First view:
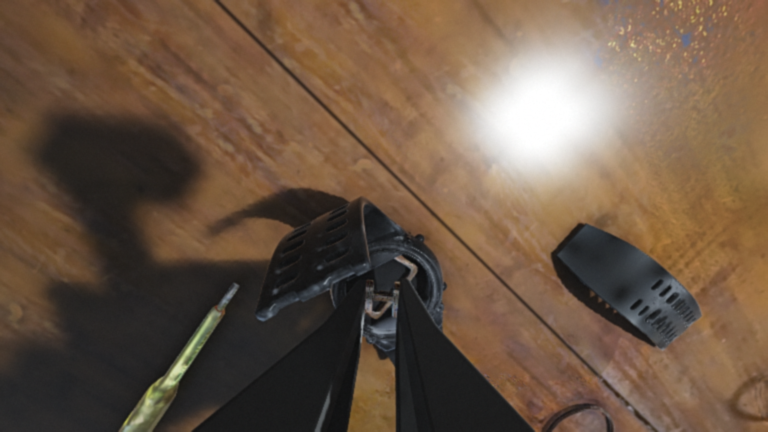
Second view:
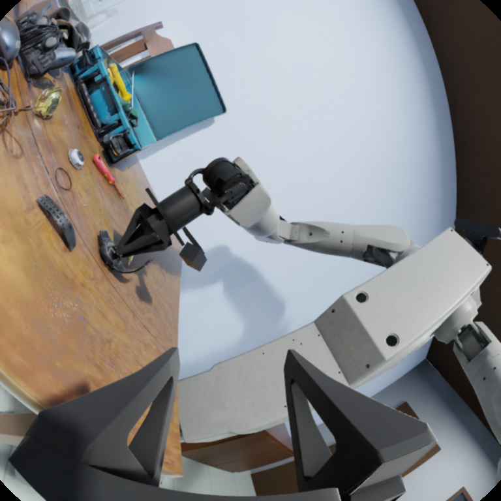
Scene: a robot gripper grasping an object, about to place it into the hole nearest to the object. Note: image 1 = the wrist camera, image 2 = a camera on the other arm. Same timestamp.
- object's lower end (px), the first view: (383, 295)
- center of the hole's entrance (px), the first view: (388, 293)
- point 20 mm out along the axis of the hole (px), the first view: (392, 322)
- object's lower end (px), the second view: (118, 252)
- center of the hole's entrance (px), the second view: (113, 252)
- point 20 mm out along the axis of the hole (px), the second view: (122, 247)
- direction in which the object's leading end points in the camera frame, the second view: [-0.88, 0.44, -0.17]
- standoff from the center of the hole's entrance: 7.5 mm
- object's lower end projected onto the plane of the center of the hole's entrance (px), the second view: (114, 254)
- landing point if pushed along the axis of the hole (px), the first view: (382, 286)
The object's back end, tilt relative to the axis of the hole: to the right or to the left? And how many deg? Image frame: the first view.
left, 7 deg
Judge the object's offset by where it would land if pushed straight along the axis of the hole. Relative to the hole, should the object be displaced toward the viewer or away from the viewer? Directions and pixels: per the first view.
Away from the viewer
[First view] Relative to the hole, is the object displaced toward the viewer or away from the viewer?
Toward the viewer
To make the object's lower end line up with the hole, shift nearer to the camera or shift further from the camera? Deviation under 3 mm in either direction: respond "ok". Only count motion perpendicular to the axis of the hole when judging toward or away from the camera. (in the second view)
ok
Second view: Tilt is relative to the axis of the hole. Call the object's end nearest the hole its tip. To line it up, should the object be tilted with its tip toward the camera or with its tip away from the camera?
Tilt it 8° with its tip away from the camera.
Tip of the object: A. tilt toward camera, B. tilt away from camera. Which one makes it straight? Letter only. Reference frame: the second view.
B
